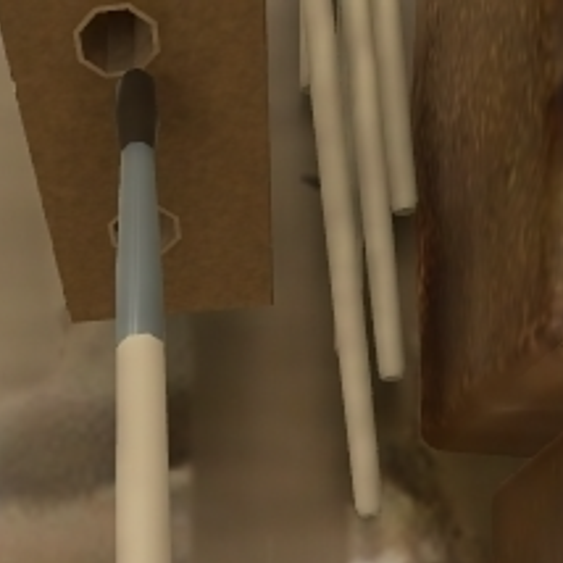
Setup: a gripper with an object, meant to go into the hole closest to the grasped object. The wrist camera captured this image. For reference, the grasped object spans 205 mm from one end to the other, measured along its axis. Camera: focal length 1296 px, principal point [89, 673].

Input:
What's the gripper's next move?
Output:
Swing the object's rear end 4.3° to the far side, pivoting on its leading end. Shift the object 2.7 mm left and 3.4 mm to the near side. Then slide it straight in.
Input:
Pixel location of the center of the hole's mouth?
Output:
[116, 41]
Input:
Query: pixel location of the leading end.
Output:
[136, 68]
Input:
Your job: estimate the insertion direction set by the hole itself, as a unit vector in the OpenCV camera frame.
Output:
[0.01, -0.91, 0.41]
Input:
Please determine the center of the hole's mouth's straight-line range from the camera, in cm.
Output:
20.2 cm
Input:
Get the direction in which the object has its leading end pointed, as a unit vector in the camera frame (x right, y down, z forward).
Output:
[0.00, -0.88, 0.48]
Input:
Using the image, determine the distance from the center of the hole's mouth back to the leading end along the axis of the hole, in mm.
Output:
1.2 mm
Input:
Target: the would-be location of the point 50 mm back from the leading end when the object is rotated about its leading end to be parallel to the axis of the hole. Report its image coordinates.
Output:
[138, 352]
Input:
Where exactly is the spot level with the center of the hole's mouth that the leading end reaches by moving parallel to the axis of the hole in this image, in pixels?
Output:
[136, 61]
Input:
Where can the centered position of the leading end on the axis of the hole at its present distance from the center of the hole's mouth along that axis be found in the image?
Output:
[116, 47]
